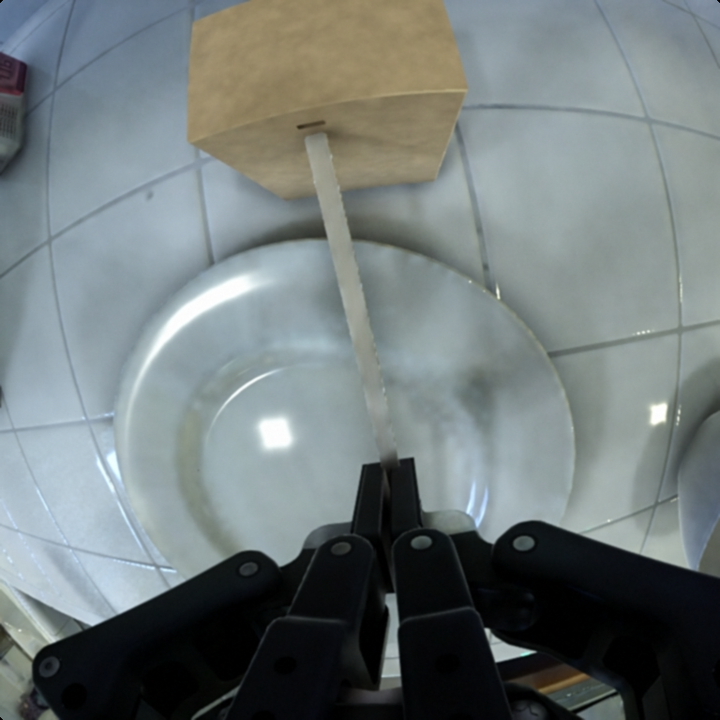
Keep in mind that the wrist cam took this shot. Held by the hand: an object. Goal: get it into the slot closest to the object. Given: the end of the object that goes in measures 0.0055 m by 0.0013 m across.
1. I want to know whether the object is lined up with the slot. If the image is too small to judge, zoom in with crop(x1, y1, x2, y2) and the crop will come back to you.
crop(230, 100, 400, 270)
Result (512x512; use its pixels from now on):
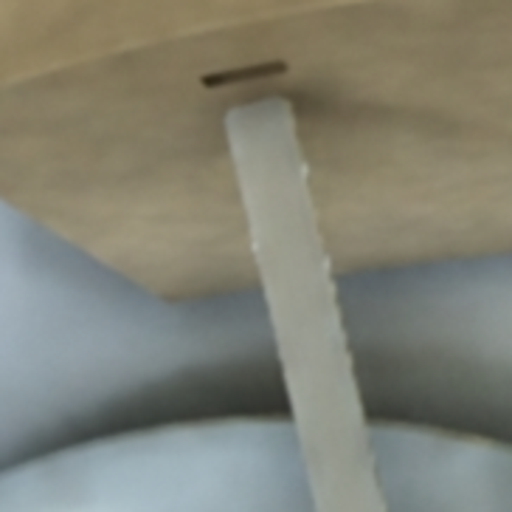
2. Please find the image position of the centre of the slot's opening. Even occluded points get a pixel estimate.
(244, 74)
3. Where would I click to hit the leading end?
(256, 104)
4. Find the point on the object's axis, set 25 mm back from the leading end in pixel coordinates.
(323, 401)
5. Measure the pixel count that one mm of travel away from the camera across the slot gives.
5.6
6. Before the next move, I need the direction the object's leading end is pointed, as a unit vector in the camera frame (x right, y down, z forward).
[-0.21, -0.92, -0.32]
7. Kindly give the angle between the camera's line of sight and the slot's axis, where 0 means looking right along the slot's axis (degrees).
63°
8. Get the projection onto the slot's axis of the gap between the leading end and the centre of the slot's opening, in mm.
1 mm
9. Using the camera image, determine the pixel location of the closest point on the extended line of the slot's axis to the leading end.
(245, 82)
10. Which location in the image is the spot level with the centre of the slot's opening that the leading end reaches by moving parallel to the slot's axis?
(255, 96)
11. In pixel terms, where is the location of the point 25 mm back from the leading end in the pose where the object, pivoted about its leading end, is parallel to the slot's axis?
(288, 404)
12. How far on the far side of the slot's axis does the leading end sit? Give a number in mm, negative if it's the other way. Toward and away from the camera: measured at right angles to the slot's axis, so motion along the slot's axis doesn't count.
4
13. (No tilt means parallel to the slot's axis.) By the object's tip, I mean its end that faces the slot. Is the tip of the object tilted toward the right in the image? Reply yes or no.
no
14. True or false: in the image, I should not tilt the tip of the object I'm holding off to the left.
True
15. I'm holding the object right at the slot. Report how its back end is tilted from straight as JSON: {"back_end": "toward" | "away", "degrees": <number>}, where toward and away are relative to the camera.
{"back_end": "away", "degrees": 6}
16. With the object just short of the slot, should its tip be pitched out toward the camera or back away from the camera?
Back away from the camera
